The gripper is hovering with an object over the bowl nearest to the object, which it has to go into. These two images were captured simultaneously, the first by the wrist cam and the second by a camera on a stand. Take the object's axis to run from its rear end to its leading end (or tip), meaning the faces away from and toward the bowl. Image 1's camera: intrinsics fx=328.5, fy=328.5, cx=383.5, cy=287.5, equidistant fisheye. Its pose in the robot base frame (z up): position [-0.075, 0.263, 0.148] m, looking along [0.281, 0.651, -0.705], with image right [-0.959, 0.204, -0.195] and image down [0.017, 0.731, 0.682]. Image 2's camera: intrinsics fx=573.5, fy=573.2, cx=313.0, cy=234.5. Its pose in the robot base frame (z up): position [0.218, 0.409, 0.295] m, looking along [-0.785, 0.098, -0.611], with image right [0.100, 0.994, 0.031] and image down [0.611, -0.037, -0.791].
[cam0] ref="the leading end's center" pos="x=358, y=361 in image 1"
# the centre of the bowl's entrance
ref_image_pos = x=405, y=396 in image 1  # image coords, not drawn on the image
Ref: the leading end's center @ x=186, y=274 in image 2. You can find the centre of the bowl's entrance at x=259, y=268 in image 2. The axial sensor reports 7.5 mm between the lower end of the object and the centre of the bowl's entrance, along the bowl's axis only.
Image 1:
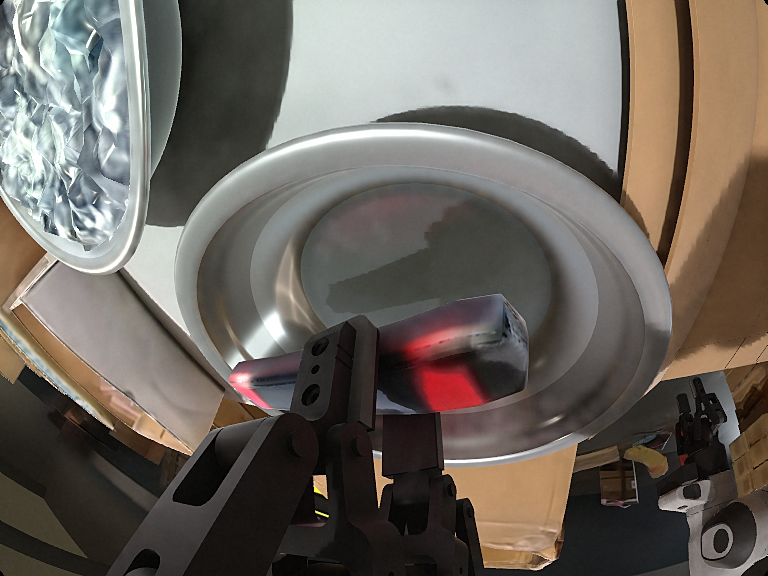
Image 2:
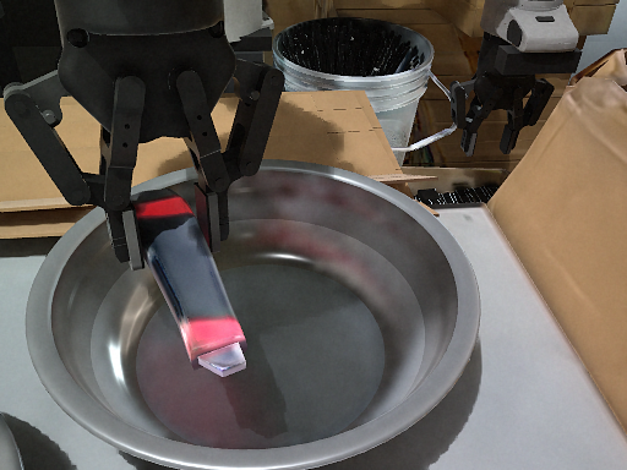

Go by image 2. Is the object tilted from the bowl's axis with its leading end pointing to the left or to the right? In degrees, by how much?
1 deg right
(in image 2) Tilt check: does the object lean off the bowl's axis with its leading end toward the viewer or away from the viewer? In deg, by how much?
1 deg away
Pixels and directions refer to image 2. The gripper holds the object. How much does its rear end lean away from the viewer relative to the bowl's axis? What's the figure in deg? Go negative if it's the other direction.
-1
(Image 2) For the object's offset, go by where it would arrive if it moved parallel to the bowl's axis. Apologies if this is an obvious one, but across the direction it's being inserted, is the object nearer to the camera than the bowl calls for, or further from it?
nearer
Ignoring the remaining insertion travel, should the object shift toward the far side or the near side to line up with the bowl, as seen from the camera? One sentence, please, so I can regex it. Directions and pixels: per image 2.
It should shift toward the far side.
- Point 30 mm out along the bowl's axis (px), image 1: x=395, y=451
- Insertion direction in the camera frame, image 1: [0.19, -0.68, 0.71]
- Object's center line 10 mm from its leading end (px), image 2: x=184, y=261
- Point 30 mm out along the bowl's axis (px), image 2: x=258, y=227
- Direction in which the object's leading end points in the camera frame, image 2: [-0.02, 0.78, 0.63]
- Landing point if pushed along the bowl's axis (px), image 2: x=187, y=284
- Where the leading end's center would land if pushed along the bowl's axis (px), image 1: x=363, y=346
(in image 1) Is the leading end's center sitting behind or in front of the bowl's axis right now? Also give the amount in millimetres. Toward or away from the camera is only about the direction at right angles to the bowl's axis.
35.6 mm in front
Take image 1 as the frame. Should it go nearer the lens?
No
